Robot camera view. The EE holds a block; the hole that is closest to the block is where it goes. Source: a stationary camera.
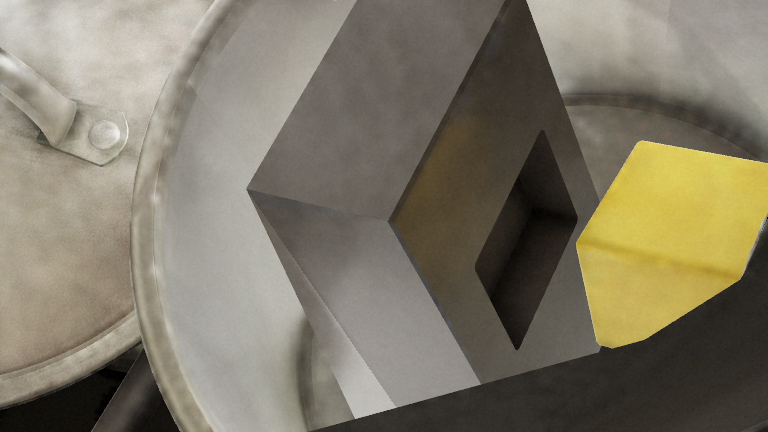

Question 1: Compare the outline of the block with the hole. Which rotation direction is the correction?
Counterclockwise

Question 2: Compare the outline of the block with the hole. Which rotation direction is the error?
Clockwise

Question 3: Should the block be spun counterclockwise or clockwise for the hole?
Counterclockwise

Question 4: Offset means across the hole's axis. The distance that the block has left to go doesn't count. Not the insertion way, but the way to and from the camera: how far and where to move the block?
6.7 mm farther from the camera

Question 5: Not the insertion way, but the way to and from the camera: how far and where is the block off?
6.7 mm too close to the camera

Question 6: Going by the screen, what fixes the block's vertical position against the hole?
Bring it lower
